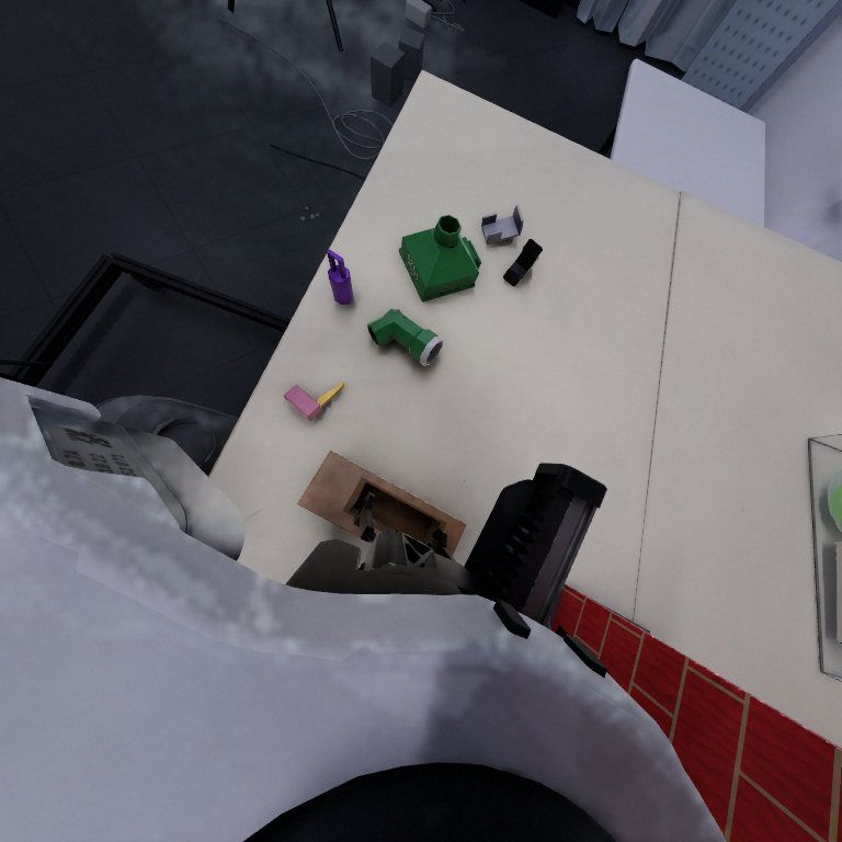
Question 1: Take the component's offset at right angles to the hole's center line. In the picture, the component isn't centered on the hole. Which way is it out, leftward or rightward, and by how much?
Rightward, 2.0 mm

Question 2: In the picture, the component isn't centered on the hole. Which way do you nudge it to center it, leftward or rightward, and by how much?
Leftward, 2.0 mm

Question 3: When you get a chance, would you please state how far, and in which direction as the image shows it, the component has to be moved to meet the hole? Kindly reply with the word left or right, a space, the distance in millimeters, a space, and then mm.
left 2.0 mm

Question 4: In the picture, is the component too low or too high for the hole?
It's too low in the picture.

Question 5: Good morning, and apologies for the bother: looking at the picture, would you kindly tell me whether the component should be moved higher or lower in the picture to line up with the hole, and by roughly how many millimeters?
Higher, by 3.0 mm

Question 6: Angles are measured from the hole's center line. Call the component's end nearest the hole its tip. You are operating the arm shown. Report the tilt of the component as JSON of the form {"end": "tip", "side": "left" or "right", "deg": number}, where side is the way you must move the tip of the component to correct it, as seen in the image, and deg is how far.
{"end": "tip", "side": "right", "deg": 5.7}

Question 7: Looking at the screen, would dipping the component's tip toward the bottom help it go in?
Yes

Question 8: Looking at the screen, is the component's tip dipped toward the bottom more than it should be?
No
